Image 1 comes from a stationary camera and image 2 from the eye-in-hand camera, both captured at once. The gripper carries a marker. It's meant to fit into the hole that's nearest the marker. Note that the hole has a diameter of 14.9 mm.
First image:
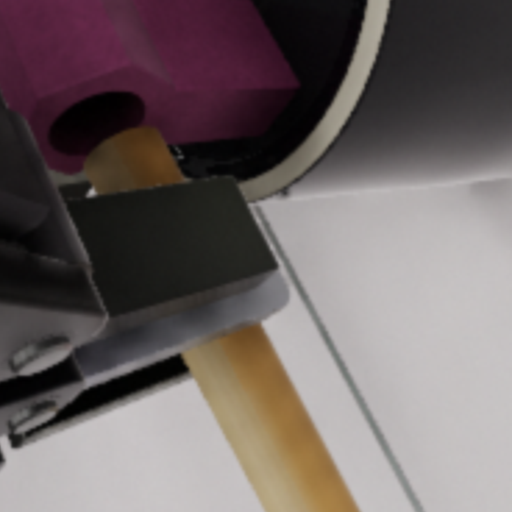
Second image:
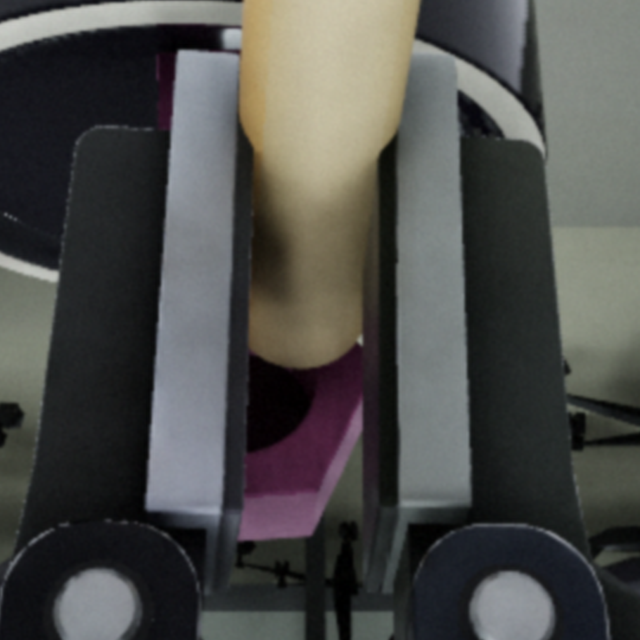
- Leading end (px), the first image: (122, 152)
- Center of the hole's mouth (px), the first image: (97, 124)
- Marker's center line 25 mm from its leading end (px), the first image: (196, 291)
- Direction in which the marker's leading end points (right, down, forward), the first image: [-0.47, -0.83, 0.29]
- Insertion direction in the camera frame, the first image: [-0.41, -0.83, 0.37]
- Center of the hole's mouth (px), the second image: (238, 374)
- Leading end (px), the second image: (299, 304)
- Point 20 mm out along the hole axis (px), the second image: (233, 299)
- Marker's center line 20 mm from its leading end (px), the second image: (310, 199)
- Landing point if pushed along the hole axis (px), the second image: (299, 308)
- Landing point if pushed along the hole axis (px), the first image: (119, 146)
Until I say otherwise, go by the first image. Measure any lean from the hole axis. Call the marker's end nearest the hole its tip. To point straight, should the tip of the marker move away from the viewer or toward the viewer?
away
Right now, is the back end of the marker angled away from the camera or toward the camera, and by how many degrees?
Away from the camera, 4.5 degrees
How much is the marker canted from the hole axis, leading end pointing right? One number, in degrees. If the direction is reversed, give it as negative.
-3.3
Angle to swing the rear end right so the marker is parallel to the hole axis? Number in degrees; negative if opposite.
-3.3
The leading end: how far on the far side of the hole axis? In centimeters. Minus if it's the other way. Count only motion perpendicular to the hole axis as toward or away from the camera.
0.86
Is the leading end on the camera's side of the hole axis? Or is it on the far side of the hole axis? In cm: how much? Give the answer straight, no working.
Far side, 0.86 cm
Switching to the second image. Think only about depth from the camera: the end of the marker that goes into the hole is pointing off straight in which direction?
Toward the camera
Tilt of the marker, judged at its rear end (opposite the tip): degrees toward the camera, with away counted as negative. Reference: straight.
-5.4°
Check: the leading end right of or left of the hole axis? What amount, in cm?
Right, 0.58 cm
